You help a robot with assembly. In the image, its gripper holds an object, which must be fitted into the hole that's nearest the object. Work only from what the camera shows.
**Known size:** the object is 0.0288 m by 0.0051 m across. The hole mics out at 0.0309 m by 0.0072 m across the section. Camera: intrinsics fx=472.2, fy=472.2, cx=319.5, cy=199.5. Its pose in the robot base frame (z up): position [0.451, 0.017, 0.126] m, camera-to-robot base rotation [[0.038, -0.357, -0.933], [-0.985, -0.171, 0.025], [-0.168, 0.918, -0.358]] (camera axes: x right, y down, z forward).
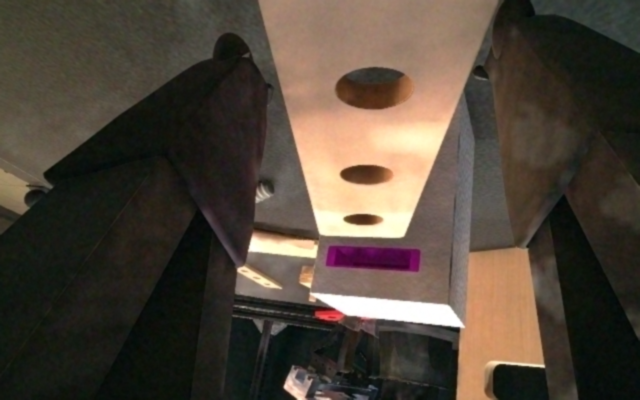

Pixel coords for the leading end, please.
[361, 229]
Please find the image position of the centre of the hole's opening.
[371, 258]
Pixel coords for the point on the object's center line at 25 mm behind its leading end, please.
[363, 207]
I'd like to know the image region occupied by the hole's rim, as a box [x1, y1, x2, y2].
[333, 247, 411, 269]
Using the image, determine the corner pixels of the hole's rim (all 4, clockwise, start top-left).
[336, 247], [411, 250], [409, 269], [333, 264]
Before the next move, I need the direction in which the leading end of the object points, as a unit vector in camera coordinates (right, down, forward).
[0.07, 0.32, 0.95]
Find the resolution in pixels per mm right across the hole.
2.5
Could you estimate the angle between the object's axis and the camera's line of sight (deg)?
15.1 degrees
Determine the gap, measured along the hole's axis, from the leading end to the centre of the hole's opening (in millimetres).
25.8 mm
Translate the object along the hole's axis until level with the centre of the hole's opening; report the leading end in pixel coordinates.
[382, 252]
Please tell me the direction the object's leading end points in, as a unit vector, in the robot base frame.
[-0.99, -0.10, -0.06]
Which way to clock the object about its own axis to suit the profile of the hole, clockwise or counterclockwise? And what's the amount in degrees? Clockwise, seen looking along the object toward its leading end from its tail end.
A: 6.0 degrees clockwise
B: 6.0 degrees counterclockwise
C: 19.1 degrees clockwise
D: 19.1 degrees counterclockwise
A
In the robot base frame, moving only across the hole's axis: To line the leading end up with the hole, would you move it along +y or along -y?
+y
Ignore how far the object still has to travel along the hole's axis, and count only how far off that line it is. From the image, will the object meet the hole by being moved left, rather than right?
Yes
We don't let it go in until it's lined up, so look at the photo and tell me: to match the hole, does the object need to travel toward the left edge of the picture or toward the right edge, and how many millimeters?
Toward the left edge, 4.4 mm
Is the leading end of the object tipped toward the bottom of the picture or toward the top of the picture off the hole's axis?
up
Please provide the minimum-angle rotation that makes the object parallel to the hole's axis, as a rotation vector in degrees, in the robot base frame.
[-1, 3, 19]
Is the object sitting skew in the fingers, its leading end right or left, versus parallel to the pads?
left
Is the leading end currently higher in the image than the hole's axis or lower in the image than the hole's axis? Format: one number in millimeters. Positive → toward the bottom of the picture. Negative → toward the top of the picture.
-1.7
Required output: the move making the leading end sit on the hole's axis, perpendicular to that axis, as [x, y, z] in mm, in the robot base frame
[-1.7, 3.6, 2.5]
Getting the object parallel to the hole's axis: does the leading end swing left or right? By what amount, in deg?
right, 18.5 degrees
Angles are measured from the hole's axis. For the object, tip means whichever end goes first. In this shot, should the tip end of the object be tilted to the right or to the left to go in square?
It should be tilted to the right.
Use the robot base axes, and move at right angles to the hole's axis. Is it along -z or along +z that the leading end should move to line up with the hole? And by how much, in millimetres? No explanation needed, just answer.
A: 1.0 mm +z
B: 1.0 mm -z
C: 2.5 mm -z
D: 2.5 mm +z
D
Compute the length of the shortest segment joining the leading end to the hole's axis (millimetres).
4.7 mm
